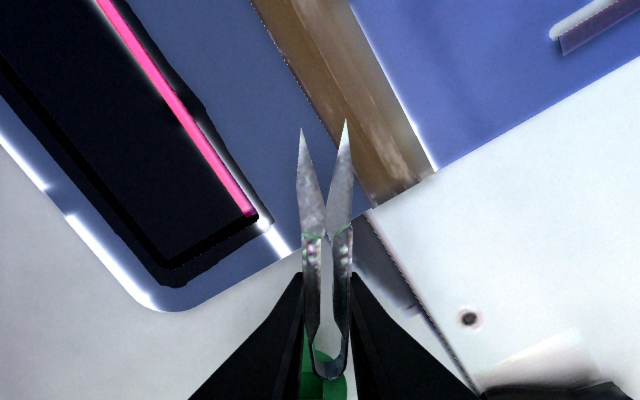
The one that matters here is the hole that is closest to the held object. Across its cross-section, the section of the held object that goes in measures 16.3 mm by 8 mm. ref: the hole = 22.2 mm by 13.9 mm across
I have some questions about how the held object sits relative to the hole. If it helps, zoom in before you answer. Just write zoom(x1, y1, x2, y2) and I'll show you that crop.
zoom(240, 220, 420, 400)
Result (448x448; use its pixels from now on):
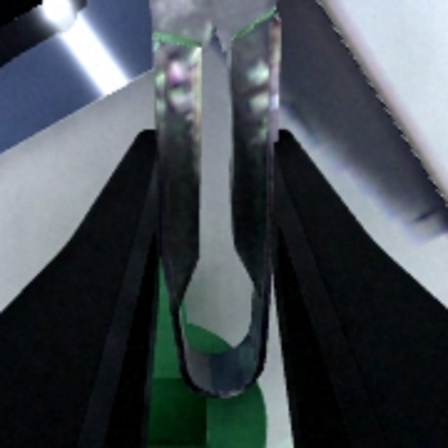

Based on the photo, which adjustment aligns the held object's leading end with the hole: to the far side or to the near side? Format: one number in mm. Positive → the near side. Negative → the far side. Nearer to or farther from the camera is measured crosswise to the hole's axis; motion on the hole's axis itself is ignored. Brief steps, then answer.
Leading end at (220, 378), hole at (147, 410)
Gap along the axis ≈ 7.6 mm
Pushed straight in, it lands at (220, 411)
Its miss has a component of 3.4 px to the near side
Scale that way ≈ 4.94 px/mm
Offset = 3.4 / 4.94 = 0.7 mm
Answer: -0.7

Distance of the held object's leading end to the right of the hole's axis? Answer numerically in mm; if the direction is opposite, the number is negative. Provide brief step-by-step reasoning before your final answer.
Leading end at (220, 378), hole at (147, 410)
Gap along the axis ≈ 7.6 mm
Pushed straight in, it lands at (220, 411)
Its miss has a component of 72.9 px right
Scale that way ≈ 5.33 px/mm
Offset = 72.9 / 5.33 = 13.7 mm
Answer: 13.7

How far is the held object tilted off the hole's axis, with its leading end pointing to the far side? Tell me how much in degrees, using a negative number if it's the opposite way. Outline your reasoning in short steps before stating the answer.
If it were straight, the held object would be seen about 43° from end-on
It's seen about 38° from end-on
Its rear end leans 43 - 38 = 5° to the near side, so its leading end points to the far side
Answer: 5

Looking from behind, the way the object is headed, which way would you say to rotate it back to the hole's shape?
Clockwise.

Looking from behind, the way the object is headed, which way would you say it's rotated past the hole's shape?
Counterclockwise.

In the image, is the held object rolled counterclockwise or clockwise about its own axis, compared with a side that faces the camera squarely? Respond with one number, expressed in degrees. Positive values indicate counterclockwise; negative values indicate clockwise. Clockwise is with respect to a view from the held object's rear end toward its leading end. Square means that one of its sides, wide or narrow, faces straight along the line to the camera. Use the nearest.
8

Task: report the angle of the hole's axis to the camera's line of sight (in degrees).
41°

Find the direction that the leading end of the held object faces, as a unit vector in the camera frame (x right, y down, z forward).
[0.02, 0.95, 0.31]

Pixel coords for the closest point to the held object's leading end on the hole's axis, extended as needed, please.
(146, 377)
